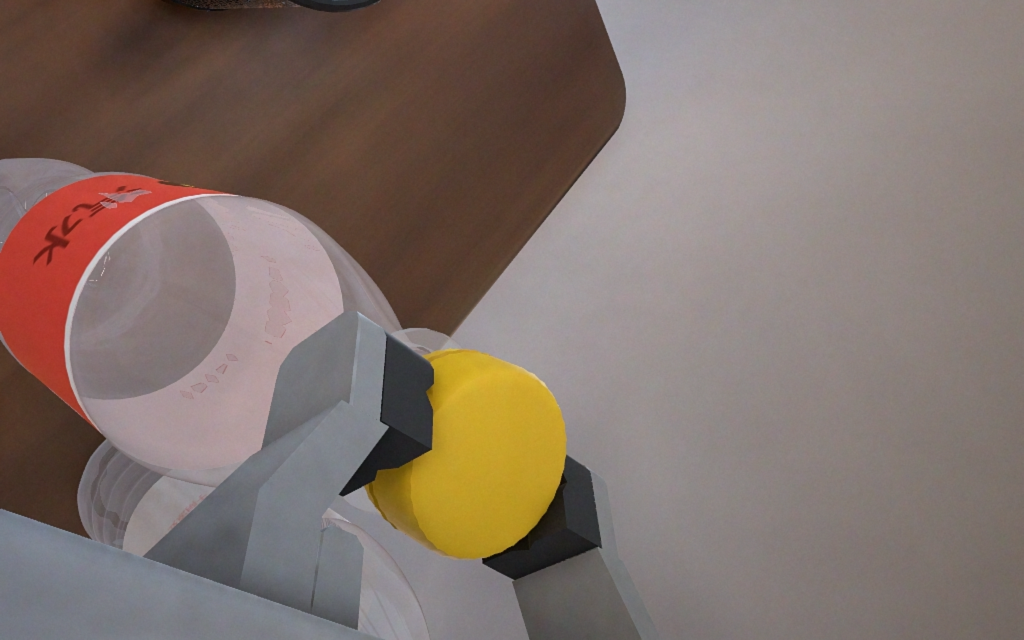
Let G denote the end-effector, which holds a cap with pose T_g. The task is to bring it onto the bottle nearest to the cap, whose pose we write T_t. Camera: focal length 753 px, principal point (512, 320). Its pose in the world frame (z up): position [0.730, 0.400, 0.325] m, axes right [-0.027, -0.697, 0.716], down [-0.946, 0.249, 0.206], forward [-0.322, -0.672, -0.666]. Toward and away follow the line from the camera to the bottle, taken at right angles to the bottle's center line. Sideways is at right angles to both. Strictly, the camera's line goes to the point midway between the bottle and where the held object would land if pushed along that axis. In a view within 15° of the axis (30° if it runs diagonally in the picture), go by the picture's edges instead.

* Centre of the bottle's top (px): (411, 424)
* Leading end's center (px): (444, 440)
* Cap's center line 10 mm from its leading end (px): (479, 457)
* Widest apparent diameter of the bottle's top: 195 px
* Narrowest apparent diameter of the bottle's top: 139 px
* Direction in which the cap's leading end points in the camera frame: [-0.61, -0.15, 0.78]
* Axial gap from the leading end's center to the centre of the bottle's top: 8.8 mm
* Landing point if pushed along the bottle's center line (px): (410, 424)
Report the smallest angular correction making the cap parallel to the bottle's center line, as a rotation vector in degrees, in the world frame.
[8, -6, 0]
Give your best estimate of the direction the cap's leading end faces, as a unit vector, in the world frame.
[-0.10, -0.14, -0.99]
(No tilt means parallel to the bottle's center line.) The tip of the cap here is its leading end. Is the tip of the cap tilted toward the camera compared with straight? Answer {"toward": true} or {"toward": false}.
{"toward": false}
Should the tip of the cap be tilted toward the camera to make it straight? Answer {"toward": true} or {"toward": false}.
{"toward": true}
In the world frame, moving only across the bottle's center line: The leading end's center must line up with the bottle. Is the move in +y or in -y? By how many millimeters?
-y, 0.1 mm
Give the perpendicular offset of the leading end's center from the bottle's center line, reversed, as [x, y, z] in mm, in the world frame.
[0.0, -0.1, 0.0]
